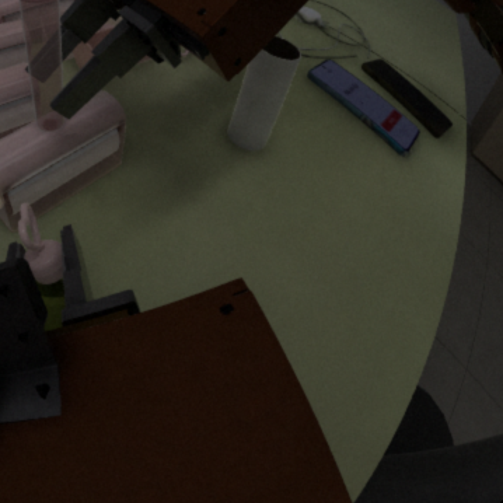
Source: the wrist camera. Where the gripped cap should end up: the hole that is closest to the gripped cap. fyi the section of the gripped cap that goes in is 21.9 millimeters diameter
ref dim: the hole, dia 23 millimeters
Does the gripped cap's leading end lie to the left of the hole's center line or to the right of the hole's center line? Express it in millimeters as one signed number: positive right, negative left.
-1.0

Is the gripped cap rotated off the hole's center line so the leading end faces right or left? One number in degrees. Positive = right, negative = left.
22

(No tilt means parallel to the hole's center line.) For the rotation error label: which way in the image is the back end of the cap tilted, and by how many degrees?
Left, 22°

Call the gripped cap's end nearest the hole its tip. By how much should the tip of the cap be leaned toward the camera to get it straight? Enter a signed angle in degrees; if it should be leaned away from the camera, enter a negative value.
17°

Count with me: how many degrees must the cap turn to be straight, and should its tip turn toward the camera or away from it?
17 degrees, toward the camera.

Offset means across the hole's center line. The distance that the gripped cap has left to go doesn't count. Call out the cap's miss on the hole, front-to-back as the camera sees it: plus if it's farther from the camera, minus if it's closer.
-3.1 mm

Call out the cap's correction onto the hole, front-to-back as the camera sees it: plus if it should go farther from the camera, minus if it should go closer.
+3.1 mm
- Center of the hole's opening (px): (53, 287)
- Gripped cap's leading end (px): (51, 271)
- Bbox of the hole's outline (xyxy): [32, 278, 74, 297]
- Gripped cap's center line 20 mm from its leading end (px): (37, 243)
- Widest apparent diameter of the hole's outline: 42 px
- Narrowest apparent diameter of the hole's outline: 19 px
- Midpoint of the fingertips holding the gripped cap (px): (45, 246)
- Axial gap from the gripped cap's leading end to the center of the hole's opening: 11.3 mm
